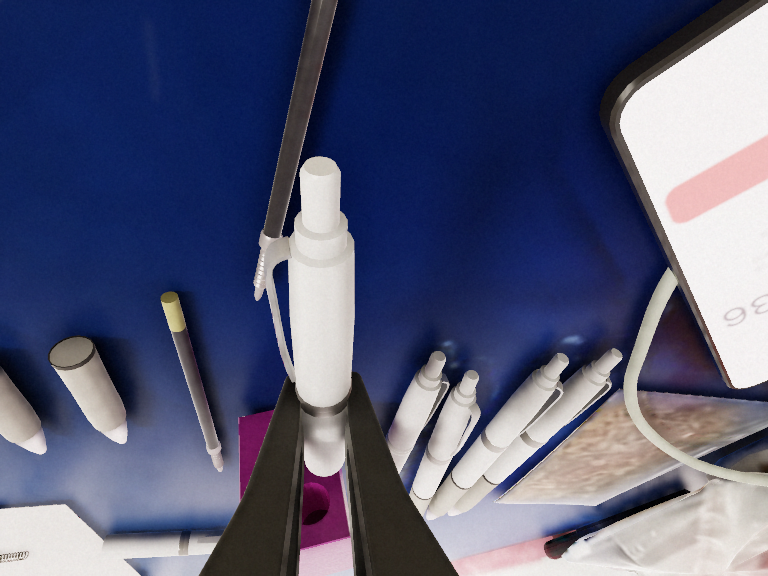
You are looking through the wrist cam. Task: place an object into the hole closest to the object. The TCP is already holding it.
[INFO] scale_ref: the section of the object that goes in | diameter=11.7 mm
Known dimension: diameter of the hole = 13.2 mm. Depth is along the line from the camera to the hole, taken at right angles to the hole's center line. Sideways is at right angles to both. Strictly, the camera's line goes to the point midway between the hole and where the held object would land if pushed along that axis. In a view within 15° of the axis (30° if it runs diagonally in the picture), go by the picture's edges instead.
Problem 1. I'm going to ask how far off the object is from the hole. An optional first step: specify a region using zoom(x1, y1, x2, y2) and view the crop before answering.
zoom(190, 326, 440, 576)
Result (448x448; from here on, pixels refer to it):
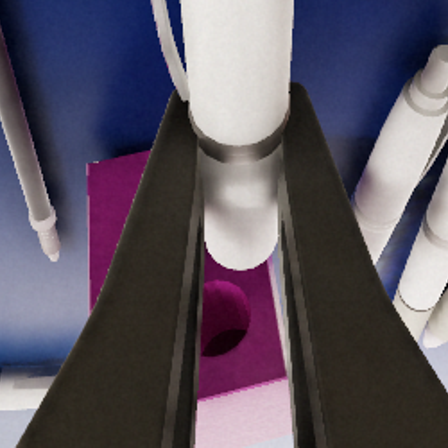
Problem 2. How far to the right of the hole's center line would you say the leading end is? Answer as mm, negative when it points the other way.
8.6
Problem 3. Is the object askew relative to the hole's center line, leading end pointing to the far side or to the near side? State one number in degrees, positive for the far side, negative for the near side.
6
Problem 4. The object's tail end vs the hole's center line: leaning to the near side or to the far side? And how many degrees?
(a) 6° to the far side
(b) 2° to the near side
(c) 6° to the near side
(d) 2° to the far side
c
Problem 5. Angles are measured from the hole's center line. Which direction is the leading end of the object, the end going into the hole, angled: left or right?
left
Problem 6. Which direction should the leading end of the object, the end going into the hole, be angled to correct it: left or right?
right
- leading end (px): [241, 232]
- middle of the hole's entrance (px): [214, 317]
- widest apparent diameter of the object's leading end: 75 px
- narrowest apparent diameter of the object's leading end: 70 px
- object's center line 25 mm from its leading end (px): [239, 162]
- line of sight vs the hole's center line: 22°
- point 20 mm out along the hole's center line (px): [195, 270]
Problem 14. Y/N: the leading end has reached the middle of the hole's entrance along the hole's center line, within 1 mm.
no
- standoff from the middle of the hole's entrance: 26.9 mm
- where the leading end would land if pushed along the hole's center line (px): [260, 299]
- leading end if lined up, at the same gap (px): [188, 252]
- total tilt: 8°
